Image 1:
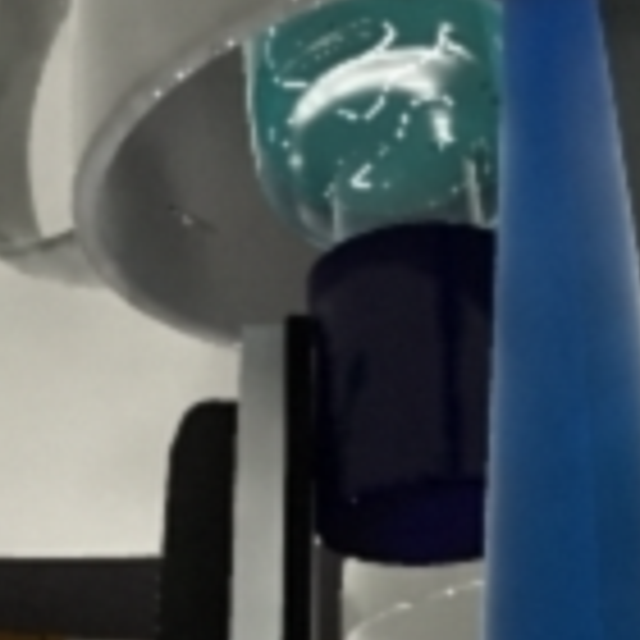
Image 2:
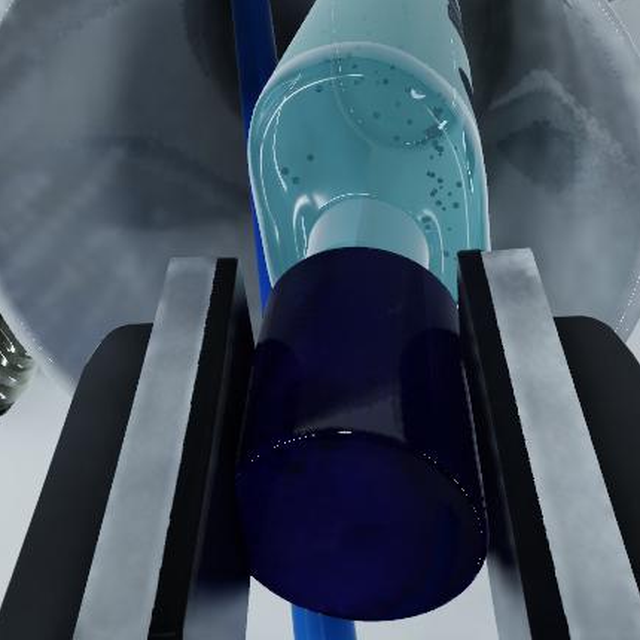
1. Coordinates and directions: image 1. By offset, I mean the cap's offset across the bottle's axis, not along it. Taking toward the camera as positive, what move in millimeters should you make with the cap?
-2 mm
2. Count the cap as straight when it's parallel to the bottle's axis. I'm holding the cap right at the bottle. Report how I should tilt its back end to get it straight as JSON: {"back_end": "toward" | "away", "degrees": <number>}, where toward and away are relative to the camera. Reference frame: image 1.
{"back_end": "away", "degrees": 5}
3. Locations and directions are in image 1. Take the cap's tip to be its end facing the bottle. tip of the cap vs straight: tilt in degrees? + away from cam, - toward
+5°
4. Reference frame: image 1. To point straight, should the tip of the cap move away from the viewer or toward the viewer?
toward
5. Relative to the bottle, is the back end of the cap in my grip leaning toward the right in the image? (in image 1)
No
